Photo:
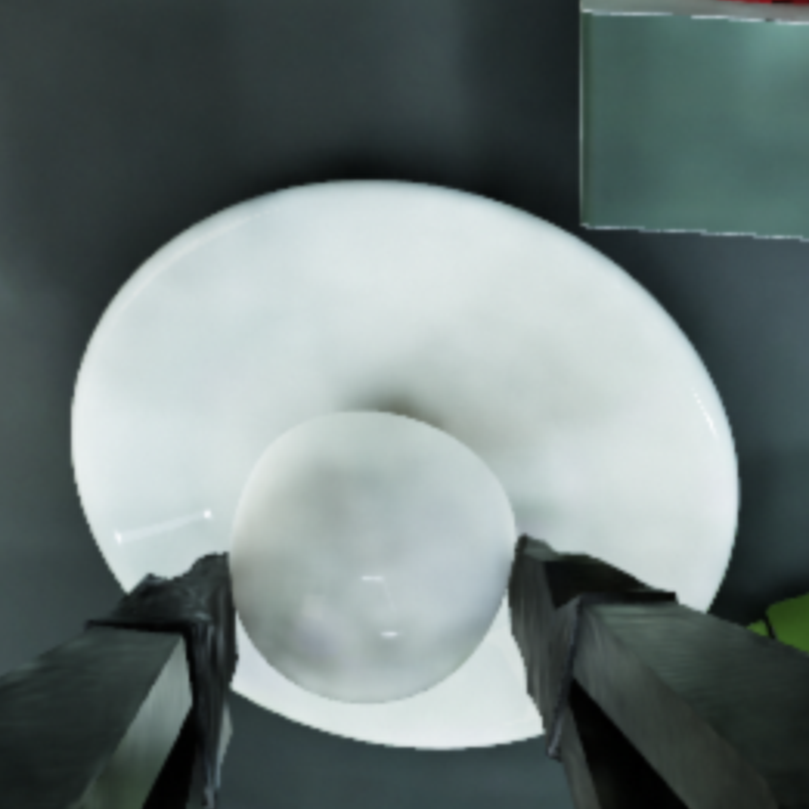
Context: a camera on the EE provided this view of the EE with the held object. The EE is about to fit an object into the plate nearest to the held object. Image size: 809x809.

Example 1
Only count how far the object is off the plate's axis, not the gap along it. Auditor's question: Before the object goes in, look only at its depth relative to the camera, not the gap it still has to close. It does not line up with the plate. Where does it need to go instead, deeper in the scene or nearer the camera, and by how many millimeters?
Deeper in the scene, 3 mm
